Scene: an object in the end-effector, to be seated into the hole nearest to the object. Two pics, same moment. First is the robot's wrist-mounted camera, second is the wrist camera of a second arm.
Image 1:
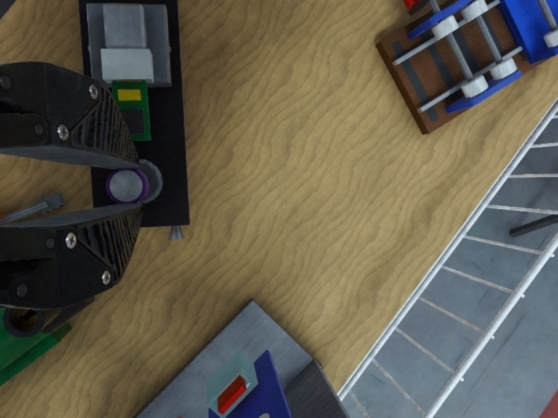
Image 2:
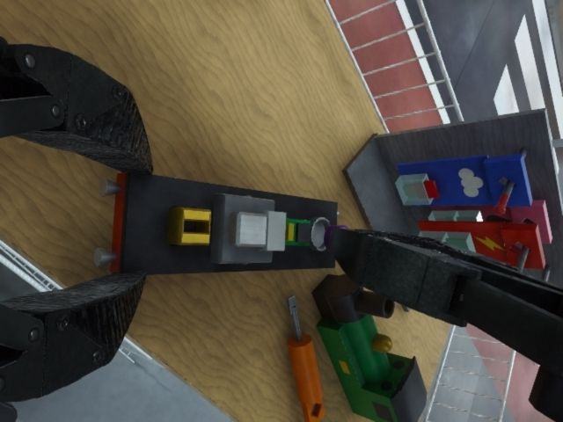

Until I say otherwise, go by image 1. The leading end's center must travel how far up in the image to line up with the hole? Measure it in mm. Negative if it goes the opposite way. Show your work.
Leading end at (130, 185), hole at (138, 181)
Gap along the axis ≈ 6.8 mm
Pushed straight in, it lands at (132, 185)
Its miss has a component of 3.9 px down in the image
Scale that way ≈ 1.99 px/mm
Offset = 3.9 / 1.99 = 2.0 mm
Answer: 2.0
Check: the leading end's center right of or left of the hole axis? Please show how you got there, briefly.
Leading end at (130, 185), hole at (138, 181)
Gap along the axis ≈ 6.8 mm
Pushed straight in, it lands at (132, 185)
Its miss has a component of 5.6 px left
Scale that way ≈ 2.06 px/mm
Offset = 5.6 / 2.06 = 2.7 mm
Answer: left
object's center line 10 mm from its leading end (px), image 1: (126, 185)
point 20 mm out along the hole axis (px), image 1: (130, 182)
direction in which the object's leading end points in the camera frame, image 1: [-0.16, -0.05, 0.99]
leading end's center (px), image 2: (331, 238)
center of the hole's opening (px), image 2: (322, 234)
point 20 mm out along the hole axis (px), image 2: (346, 235)
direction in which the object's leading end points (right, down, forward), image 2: [-0.70, 0.02, 0.72]
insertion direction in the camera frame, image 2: [-0.71, 0.01, 0.70]
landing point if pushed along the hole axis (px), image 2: (323, 238)
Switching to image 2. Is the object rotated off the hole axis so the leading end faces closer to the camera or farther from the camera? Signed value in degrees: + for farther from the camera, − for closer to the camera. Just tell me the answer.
1
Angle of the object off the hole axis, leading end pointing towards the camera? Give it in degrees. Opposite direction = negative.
-1
